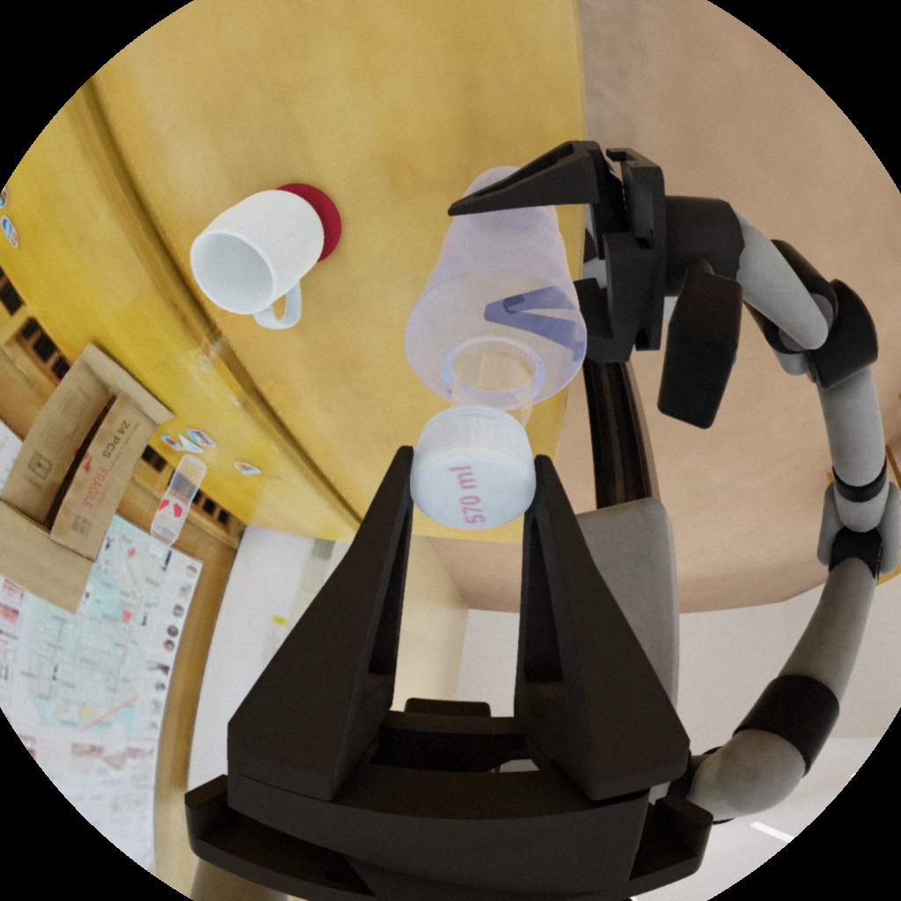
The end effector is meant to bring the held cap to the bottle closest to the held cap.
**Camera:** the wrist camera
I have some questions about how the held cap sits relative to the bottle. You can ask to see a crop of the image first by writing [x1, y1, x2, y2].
[320, 320, 570, 570]
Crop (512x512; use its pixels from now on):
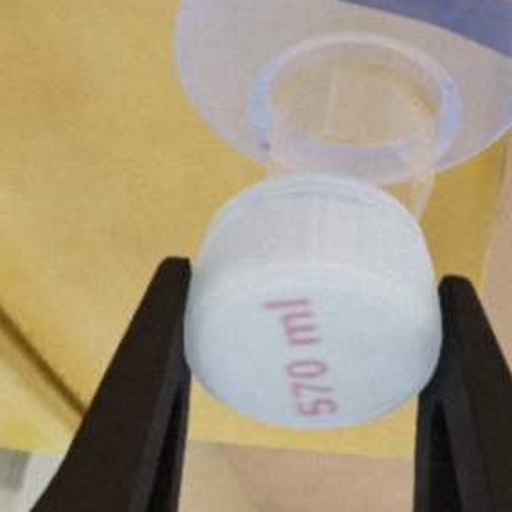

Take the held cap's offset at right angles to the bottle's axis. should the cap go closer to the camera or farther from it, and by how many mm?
farther from the camera, 3.2 mm

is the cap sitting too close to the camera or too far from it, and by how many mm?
too close to the camera, 3.2 mm

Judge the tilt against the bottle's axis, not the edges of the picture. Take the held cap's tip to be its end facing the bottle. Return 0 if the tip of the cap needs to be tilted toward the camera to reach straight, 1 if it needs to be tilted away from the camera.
0

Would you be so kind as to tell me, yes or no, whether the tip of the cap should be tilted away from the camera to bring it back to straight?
No

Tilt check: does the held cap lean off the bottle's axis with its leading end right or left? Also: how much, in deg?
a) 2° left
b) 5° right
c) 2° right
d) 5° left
d

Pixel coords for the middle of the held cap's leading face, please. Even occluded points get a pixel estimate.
[314, 260]

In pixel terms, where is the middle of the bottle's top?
[346, 191]

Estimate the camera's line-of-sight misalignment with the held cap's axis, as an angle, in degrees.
43°

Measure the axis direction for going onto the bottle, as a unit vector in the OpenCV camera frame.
[0.15, -0.83, 0.54]

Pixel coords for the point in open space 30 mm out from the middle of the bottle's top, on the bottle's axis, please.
[326, 360]

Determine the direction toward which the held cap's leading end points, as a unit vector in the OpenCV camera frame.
[0.07, -0.69, 0.72]

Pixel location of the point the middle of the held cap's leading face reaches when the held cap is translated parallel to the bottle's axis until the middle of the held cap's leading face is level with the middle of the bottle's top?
[325, 175]

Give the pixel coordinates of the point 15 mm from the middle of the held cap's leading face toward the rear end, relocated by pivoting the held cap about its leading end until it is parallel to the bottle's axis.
[300, 354]

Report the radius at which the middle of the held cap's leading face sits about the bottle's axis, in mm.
4.8 mm
